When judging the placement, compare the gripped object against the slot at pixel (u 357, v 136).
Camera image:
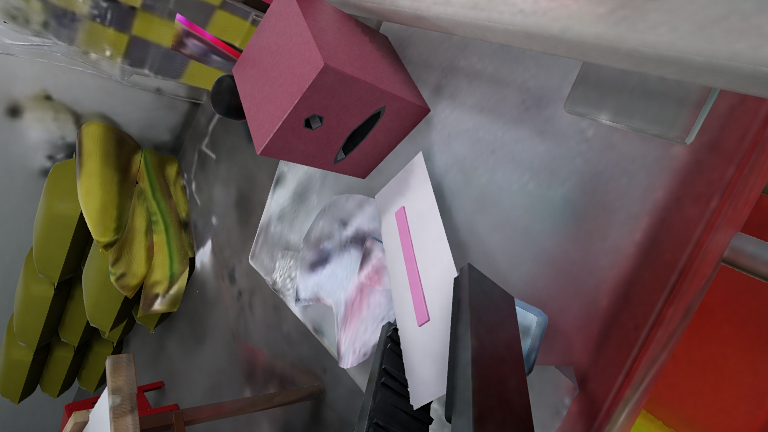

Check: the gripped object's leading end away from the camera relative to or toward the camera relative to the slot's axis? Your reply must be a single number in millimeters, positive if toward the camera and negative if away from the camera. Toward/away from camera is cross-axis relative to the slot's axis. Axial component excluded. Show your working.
Leading end at (397, 174), slot at (357, 136)
Gap along the axis ≈ 19.0 mm
Pushed straight in, it lands at (380, 141)
Its miss has a component of 14.5 px away from the camera
Scale that way ≈ 1.47 px/mm
Offset = 14.5 / 1.47 = 9.9 mm
So: -9.9

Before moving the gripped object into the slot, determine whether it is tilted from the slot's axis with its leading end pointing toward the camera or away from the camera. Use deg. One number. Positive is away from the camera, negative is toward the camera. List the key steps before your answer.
If it were straight, the gripped object would be seen about 58° from end-on
It's seen about 45° from end-on
Its back end leans 58 - 45 = 13° toward the camera, so its leading end points away from the camera
So: 13

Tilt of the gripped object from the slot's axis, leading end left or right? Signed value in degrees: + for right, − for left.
9

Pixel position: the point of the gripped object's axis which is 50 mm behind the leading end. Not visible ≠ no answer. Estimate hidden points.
(419, 275)

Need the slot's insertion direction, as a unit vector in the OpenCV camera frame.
[-0.35, -0.81, 0.47]

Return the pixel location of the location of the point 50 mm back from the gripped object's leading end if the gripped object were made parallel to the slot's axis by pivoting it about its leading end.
(448, 280)
